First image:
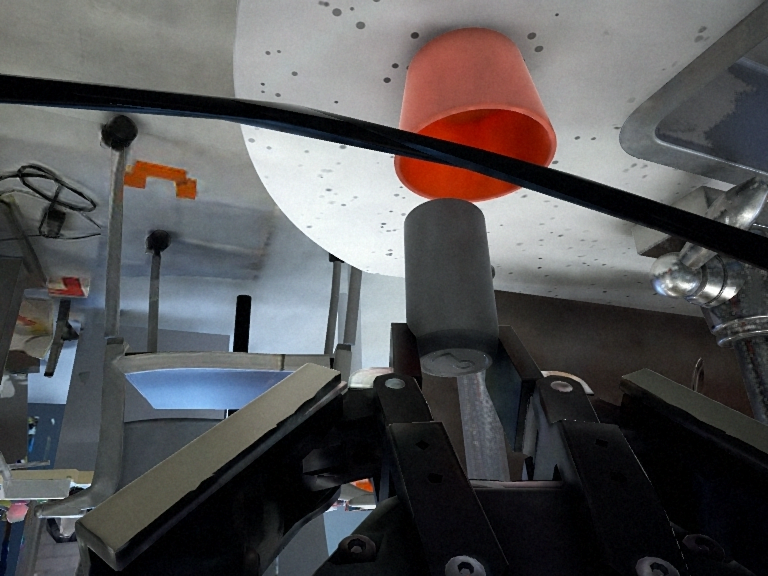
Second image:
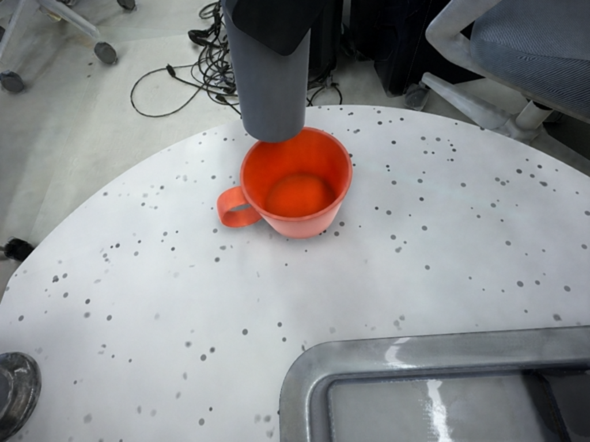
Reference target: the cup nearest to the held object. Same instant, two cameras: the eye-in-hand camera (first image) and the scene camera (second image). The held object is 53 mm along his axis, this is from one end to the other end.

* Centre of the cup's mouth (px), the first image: (474, 161)
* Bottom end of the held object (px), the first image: (443, 220)
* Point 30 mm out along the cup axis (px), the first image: (482, 235)
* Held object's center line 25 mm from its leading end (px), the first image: (448, 281)
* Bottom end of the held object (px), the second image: (274, 123)
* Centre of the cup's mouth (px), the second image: (295, 169)
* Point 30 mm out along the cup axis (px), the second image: (288, 127)
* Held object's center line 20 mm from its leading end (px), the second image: (271, 82)
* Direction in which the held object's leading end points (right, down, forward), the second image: [-0.02, 0.50, 0.87]
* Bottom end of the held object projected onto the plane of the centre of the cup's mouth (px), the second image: (280, 154)
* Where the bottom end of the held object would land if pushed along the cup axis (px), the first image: (438, 166)
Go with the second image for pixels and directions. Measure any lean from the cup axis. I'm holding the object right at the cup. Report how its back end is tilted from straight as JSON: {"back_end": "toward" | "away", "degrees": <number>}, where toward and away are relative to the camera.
{"back_end": "away", "degrees": 4}
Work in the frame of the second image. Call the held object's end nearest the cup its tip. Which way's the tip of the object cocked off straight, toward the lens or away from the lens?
Toward
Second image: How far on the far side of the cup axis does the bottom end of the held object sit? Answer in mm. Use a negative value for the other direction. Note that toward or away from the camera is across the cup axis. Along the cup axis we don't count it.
11.3
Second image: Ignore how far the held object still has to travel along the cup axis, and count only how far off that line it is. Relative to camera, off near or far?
Far
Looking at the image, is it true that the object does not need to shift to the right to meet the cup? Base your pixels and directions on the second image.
No
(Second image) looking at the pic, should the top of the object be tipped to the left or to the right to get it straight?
left
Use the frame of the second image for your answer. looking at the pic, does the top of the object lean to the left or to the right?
right
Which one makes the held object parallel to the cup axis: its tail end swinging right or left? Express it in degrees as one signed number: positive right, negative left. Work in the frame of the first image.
0
